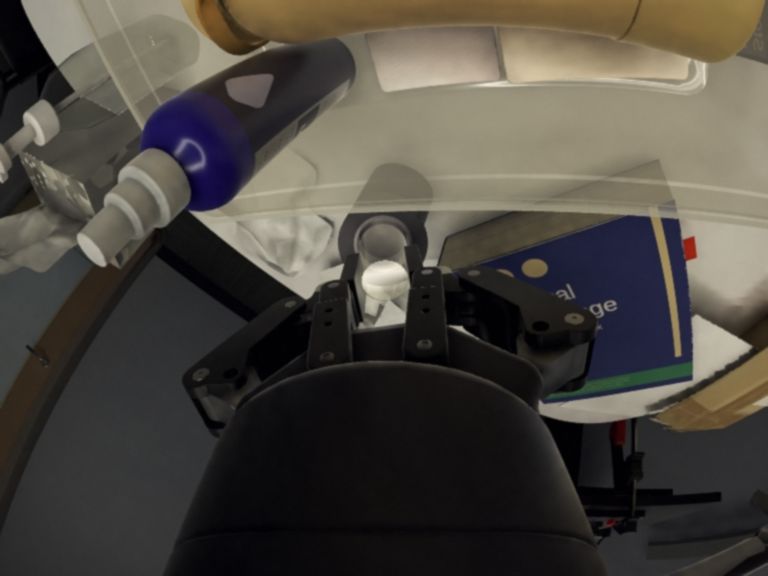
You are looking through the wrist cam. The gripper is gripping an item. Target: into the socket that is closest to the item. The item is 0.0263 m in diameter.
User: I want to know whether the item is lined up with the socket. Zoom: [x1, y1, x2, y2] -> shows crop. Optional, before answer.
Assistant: [320, 190, 440, 310]
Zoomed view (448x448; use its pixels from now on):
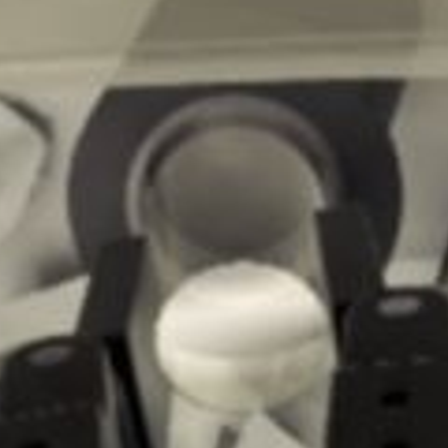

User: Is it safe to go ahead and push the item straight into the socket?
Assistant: Not yet. Tilt the item's tail end 11° up in the image, pivoting on its leading end. Then guide it straight in.
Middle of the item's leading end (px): (234, 207)
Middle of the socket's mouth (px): (235, 202)
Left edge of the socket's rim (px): (137, 202)
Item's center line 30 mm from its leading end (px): (240, 305)
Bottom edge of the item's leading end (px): (234, 284)
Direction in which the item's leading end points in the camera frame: [-0.03, -0.53, 0.85]
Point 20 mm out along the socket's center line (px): (234, 236)

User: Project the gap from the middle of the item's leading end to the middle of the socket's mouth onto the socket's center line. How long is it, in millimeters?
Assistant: Can't tell exactly when looking along the axis: roughly 0 to 19 mm. A look from the side would help.
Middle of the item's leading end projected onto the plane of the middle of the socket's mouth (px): (235, 200)
